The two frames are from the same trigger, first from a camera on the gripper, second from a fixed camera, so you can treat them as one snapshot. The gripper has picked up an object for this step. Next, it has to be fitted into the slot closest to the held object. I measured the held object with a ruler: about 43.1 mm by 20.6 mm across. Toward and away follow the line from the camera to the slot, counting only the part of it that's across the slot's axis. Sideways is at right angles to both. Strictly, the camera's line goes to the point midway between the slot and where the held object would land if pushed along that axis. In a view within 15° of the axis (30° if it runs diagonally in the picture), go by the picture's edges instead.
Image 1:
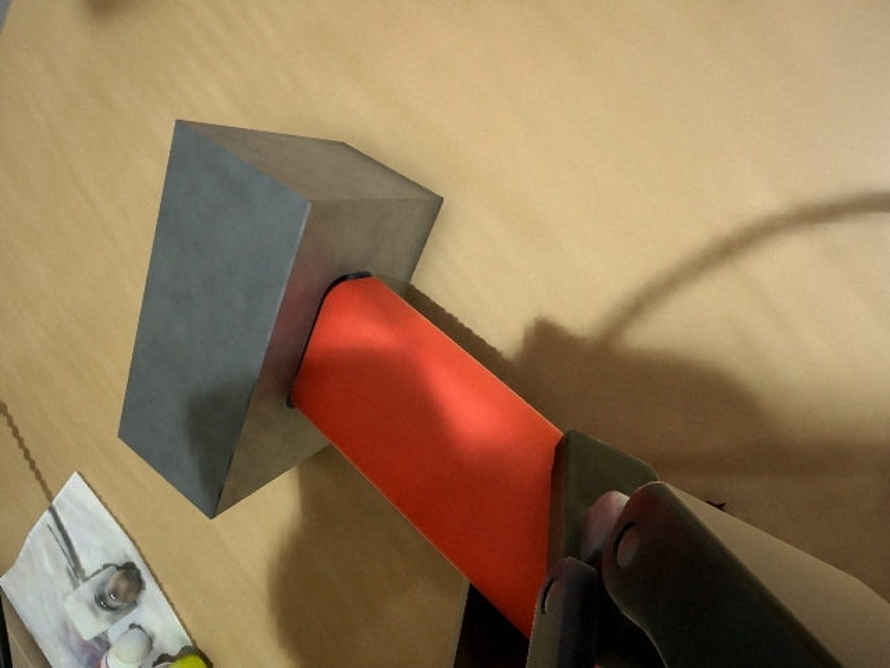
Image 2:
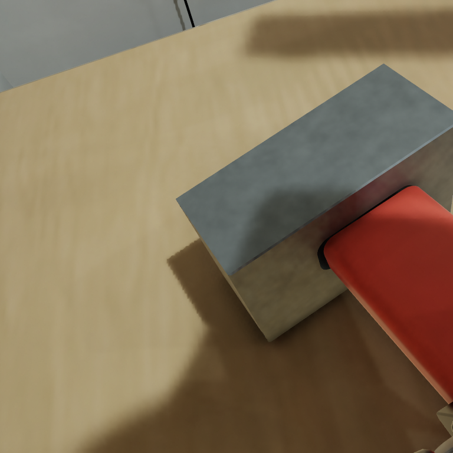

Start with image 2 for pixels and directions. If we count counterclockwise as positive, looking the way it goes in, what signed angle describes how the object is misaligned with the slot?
2.6°

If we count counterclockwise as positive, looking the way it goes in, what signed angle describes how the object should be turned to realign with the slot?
-2.6°

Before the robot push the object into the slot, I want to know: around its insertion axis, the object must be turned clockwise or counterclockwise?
Clockwise

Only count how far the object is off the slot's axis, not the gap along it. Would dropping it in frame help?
Yes

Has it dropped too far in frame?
No

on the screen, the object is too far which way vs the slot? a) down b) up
b

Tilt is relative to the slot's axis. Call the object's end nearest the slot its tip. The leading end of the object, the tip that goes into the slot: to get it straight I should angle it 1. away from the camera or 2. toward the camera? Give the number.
2

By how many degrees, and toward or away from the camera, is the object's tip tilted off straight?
8.6 degrees, away from the camera.

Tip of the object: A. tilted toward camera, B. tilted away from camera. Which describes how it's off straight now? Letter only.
B
